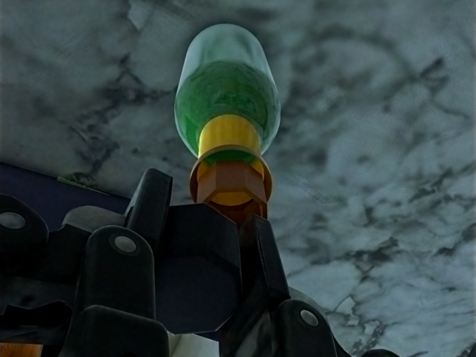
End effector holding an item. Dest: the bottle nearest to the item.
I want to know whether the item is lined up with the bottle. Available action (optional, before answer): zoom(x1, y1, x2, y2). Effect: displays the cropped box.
zoom(0, 77, 280, 357)
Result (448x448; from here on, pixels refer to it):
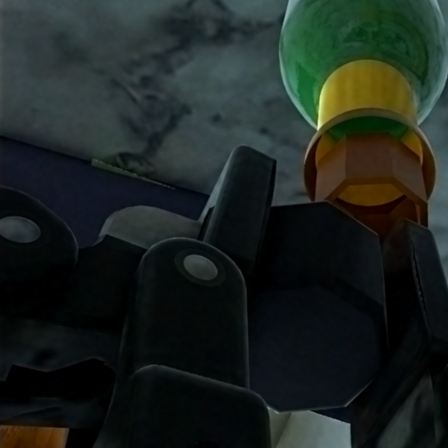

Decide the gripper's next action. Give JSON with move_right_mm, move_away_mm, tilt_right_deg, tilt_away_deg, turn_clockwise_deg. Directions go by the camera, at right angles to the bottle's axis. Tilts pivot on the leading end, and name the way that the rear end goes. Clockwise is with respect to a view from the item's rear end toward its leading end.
{"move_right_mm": 11.2, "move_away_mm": 0.3, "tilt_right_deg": 0, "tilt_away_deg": 1, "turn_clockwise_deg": 0}
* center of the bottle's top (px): (372, 226)
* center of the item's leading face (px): (306, 263)
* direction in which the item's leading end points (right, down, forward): [-0.04, -0.46, 0.89]
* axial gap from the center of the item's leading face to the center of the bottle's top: 12 mm
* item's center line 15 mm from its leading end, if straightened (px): (301, 323)
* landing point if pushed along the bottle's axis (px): (310, 224)
